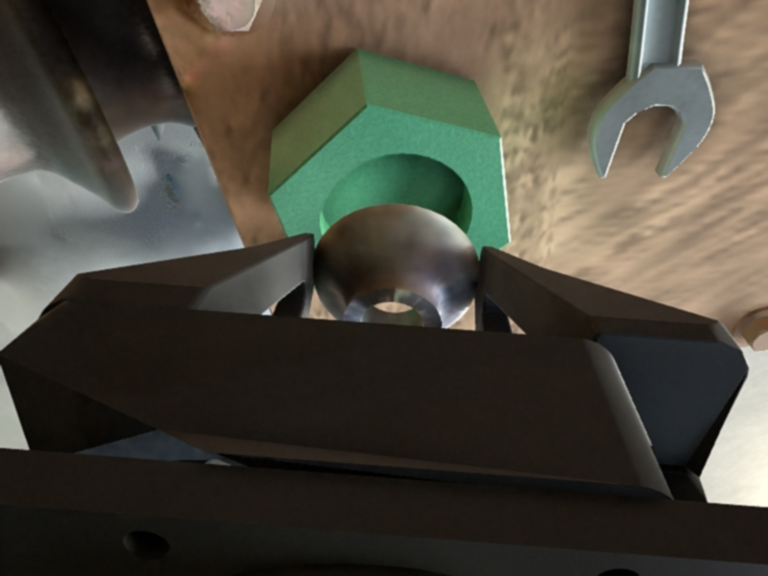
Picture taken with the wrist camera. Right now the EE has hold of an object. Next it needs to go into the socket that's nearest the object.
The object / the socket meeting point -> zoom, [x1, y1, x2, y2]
[230, 110, 540, 420]
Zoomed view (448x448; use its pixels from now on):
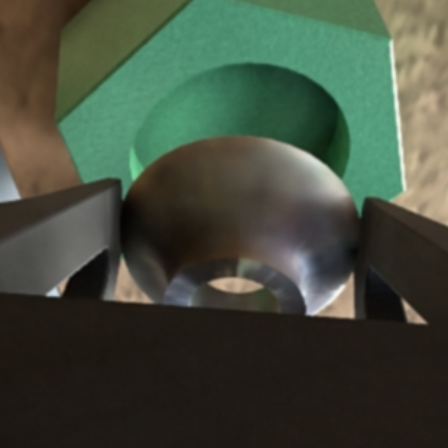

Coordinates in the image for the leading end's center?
(239, 226)

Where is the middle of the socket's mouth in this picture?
(241, 159)

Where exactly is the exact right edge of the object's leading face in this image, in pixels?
(358, 217)

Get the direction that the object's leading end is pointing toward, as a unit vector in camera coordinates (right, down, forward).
[0.06, -0.69, 0.72]

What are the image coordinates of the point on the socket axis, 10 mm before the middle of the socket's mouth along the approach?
(246, 191)

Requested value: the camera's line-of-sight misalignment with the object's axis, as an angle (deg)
41.8 degrees

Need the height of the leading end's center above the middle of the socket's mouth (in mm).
24 mm

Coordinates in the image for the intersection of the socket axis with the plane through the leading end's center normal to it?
(255, 238)

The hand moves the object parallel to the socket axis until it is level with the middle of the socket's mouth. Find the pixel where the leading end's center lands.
(226, 148)

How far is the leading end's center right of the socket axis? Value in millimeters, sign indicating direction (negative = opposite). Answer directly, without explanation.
-3

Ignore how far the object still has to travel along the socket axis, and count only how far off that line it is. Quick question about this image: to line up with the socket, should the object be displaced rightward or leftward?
It should be displaced rightward.

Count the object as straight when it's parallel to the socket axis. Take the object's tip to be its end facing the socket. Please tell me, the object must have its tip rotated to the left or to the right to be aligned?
To the left.

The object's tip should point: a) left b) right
a

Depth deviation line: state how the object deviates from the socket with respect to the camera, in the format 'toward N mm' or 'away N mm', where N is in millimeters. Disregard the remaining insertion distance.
toward 4 mm

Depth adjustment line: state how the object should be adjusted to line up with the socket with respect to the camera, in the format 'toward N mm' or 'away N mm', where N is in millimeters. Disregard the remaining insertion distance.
away 4 mm
